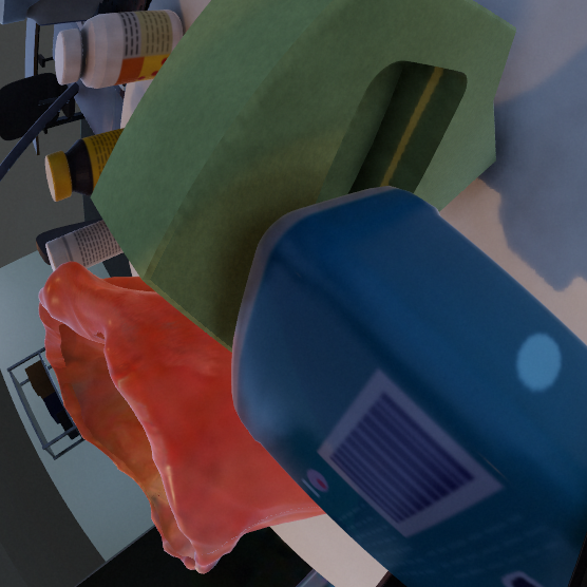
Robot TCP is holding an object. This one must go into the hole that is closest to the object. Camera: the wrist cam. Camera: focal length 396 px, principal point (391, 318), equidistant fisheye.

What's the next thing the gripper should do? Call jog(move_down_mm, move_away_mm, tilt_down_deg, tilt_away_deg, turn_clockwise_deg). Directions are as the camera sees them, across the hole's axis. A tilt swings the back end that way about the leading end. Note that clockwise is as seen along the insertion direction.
jog(-28.9, 11.4, -1, 1, 0)

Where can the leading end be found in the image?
(294, 303)

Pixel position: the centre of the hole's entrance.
(375, 193)

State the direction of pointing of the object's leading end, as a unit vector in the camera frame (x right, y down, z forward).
[-0.71, -0.67, 0.20]

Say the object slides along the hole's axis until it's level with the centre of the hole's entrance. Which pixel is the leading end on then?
(269, 278)

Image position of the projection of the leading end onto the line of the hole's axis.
(400, 213)
